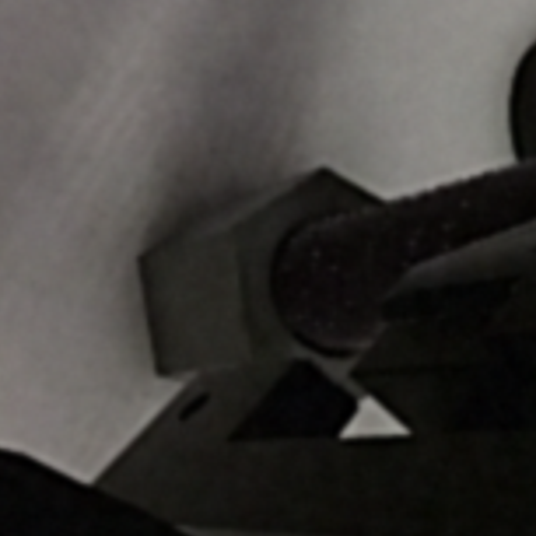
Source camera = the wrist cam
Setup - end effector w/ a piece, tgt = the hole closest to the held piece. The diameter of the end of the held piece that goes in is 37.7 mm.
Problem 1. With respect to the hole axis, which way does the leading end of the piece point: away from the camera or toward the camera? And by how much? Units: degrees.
Away, 1 deg
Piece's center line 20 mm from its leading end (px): (386, 275)
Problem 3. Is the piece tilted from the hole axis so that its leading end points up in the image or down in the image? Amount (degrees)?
Up, 1 deg
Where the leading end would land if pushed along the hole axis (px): (334, 285)
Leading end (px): (340, 283)
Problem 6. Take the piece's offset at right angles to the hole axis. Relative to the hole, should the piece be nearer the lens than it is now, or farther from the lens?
Farther
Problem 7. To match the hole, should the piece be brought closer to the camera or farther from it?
Farther
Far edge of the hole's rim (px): (407, 270)
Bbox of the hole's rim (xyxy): [269, 209, 409, 358]
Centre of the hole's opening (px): (345, 283)
